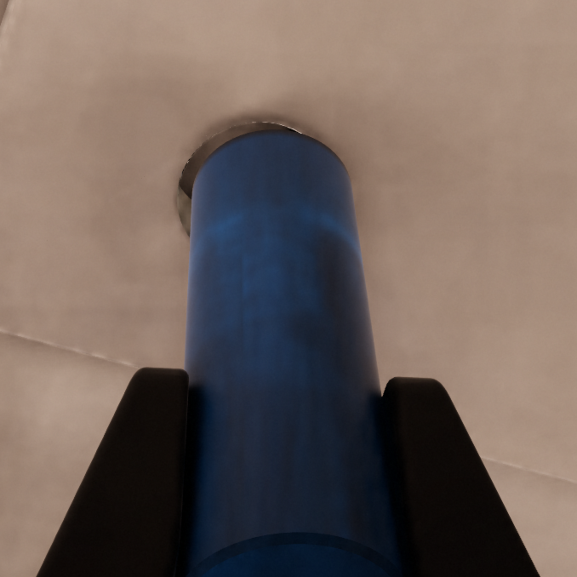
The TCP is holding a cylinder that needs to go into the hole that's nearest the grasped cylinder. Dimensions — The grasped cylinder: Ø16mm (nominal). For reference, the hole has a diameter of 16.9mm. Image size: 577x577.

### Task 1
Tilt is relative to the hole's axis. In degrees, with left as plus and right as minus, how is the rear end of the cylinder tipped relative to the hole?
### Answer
+10°
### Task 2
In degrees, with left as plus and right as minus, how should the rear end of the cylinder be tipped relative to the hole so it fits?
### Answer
-10°
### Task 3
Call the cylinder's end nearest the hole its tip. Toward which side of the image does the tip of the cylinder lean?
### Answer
Right
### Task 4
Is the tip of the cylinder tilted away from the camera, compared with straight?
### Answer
No
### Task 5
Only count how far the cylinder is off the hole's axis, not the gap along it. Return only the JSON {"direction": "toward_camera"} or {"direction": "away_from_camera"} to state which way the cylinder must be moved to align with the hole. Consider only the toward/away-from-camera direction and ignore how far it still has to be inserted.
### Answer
{"direction": "away_from_camera"}
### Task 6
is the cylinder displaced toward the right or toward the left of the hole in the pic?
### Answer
toward the right
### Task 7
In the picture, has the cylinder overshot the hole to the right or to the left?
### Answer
It has overshot to the right.
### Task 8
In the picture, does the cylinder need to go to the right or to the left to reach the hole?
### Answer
It needs to go to the left.
